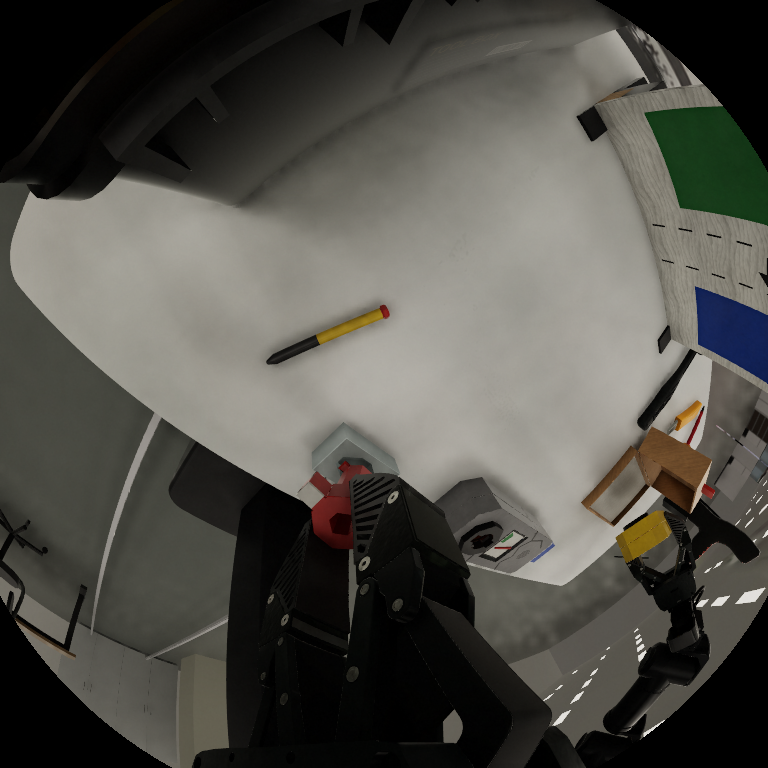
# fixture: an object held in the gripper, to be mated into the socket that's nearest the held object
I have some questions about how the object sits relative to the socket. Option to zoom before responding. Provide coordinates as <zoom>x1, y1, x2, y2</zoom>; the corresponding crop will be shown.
<zoom>290, 400, 460, 570</zoom>
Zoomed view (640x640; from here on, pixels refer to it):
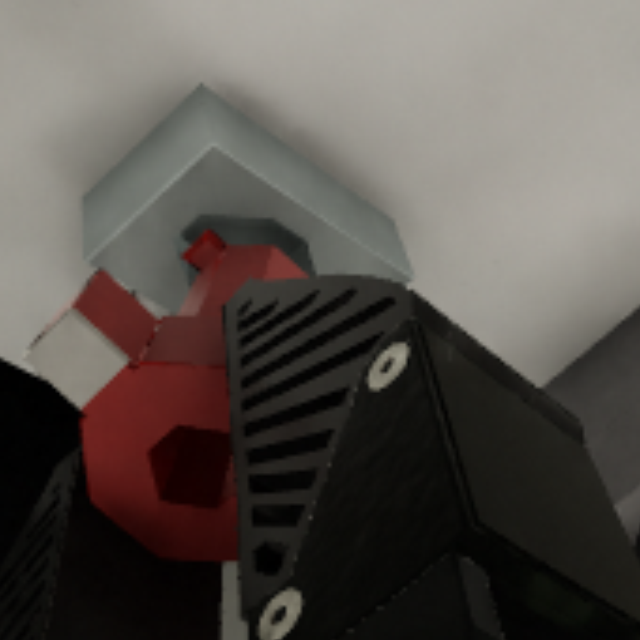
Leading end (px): x=255, y=291
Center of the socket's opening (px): x=248, y=266
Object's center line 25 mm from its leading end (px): x=238, y=344
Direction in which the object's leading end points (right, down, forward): [0.03, -0.05, 1.00]
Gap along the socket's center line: 10.9 mm
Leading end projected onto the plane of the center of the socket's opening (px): x=247, y=252
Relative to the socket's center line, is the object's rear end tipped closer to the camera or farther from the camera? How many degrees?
25° closer
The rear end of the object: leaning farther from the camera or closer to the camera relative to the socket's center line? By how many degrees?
25° closer
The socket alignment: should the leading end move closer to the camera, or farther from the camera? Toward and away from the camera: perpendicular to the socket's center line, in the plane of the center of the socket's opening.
Farther
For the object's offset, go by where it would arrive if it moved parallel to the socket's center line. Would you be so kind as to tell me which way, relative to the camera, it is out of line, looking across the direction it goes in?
Toward the camera
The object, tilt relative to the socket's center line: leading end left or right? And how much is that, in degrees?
11° right
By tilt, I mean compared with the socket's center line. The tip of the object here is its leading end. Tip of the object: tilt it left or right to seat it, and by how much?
Left by 11°
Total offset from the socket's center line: 3.5 mm
